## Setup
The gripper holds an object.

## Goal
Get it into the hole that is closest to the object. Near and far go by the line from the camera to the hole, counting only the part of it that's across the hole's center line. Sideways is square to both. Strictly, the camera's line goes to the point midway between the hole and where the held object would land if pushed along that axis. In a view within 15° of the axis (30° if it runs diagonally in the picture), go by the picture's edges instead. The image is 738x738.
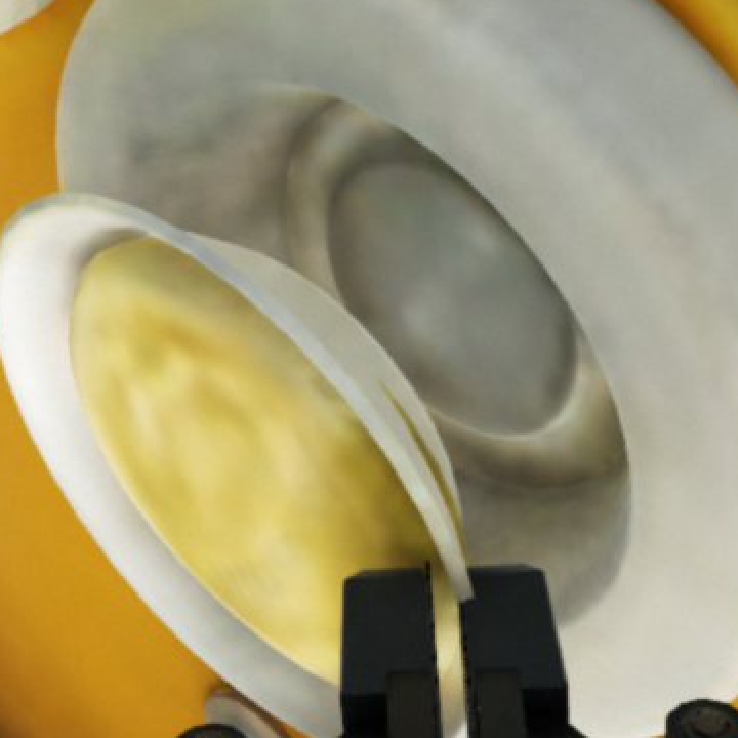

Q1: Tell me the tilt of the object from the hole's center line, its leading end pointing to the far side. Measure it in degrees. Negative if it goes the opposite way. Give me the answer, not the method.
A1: -3
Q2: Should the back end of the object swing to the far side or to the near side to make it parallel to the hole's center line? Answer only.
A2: Near side
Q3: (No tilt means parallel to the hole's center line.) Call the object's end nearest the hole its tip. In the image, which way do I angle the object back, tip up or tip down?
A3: Tip down
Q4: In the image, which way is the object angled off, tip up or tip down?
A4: Tip up
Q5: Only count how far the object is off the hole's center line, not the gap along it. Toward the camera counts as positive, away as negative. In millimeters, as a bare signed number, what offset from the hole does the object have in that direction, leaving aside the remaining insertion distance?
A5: -9.5
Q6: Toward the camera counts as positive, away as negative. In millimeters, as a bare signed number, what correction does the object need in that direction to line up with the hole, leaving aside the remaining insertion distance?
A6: 9.5
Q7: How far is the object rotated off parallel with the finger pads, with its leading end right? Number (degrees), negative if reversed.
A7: 43
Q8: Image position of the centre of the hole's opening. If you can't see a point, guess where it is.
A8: (364, 372)
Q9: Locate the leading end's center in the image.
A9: (302, 417)
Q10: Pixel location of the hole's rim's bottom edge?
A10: (560, 628)
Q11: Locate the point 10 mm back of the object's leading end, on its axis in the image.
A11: (241, 467)
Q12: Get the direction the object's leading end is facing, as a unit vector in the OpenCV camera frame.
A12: [0.69, -0.51, 0.52]
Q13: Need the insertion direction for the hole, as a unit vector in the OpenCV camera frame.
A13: [0.69, -0.46, 0.56]
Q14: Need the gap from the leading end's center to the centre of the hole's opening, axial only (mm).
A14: 4.4
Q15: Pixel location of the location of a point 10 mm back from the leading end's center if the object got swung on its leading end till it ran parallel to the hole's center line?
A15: (240, 464)
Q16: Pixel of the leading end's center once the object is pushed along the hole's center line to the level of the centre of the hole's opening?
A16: (327, 397)
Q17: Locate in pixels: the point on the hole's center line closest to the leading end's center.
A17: (338, 392)
